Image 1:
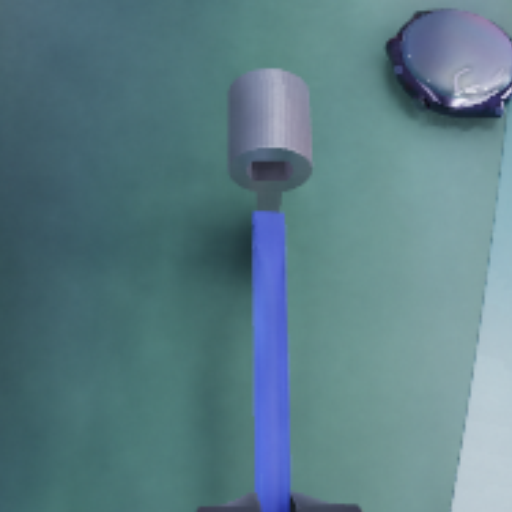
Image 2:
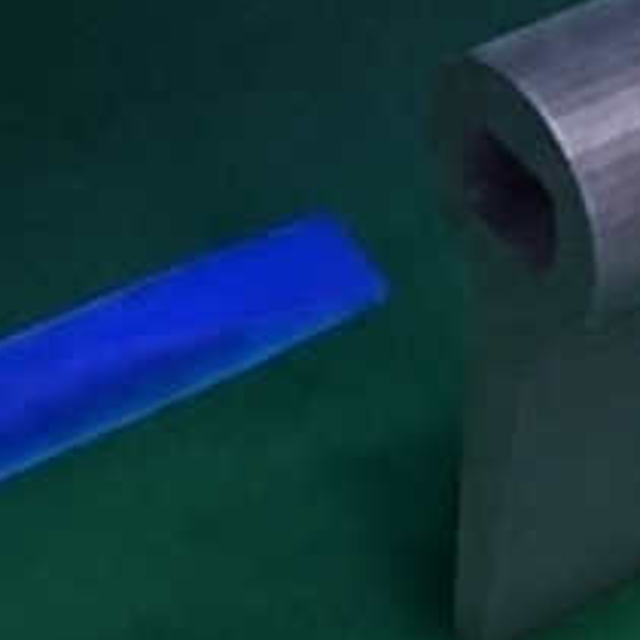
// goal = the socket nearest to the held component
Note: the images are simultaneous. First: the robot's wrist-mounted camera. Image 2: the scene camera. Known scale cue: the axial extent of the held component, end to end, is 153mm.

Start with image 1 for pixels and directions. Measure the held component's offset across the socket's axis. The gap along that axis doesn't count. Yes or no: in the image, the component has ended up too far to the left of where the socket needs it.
Yes
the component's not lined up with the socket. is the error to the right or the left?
to the left
